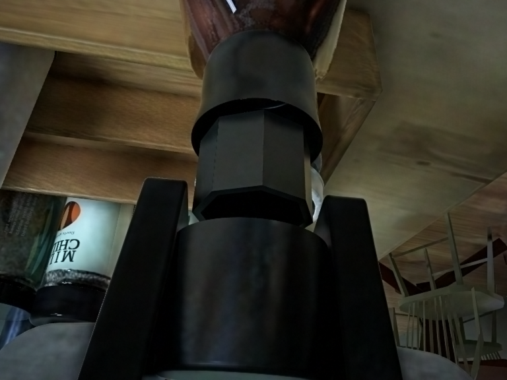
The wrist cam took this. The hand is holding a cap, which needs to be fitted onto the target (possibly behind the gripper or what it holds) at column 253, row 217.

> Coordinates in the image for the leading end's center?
x=250, y=249
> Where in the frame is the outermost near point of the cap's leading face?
x=251, y=217
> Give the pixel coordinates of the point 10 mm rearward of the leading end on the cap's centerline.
x=246, y=309
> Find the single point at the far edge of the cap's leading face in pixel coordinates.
x=249, y=273
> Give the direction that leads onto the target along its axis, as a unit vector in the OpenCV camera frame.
[0.03, -0.85, 0.53]
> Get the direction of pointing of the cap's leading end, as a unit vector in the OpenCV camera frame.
[0.06, -0.88, 0.47]
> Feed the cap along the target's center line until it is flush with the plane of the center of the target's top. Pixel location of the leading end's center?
x=251, y=215
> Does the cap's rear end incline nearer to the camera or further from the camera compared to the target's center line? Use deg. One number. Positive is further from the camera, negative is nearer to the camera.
+3
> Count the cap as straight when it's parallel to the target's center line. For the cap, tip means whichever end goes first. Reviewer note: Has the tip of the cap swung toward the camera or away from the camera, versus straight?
The tip has swung 3° toward the camera.
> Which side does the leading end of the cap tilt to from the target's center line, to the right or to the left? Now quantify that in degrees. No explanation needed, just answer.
Right, 1°
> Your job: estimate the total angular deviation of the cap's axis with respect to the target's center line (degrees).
4°
